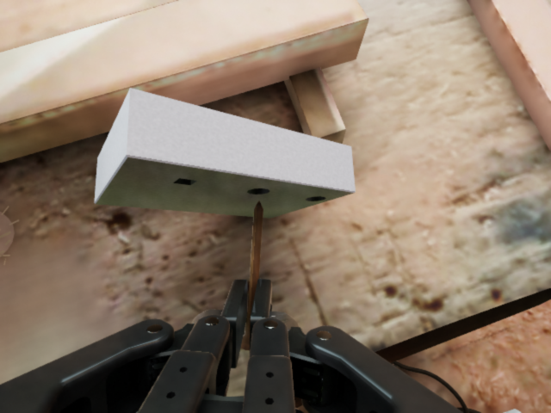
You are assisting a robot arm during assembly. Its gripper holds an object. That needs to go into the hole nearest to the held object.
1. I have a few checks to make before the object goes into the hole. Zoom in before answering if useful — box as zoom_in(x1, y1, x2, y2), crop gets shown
zoom_in(190, 170, 300, 280)
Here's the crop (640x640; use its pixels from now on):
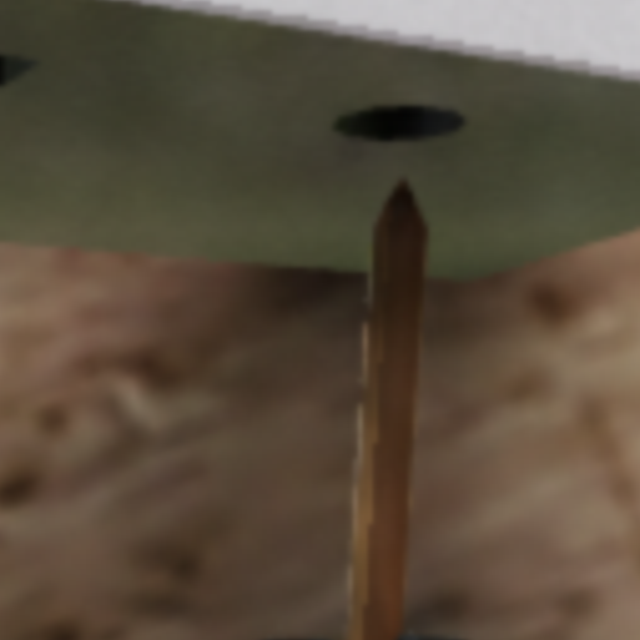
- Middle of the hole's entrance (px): [399, 123]
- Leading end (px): [403, 174]
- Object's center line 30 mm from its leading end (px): [380, 543]
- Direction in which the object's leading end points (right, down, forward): [0.07, -1.00, -0.06]
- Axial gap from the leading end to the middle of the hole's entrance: 2.7 mm
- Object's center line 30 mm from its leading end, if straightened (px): [414, 553]
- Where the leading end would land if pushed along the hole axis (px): [402, 142]

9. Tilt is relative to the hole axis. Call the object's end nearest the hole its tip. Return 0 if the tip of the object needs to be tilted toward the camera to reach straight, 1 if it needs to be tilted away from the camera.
1

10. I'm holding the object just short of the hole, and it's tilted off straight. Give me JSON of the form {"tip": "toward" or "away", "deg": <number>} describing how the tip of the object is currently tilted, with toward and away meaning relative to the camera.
{"tip": "toward", "deg": 16}

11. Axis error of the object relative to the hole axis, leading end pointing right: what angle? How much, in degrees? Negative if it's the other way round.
+5

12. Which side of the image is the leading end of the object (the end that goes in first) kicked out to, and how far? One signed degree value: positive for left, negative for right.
-5°

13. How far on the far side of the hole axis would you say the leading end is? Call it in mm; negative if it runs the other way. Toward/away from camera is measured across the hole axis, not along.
+5.8

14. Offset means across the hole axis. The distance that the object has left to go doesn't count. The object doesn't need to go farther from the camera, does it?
No, it doesn't.
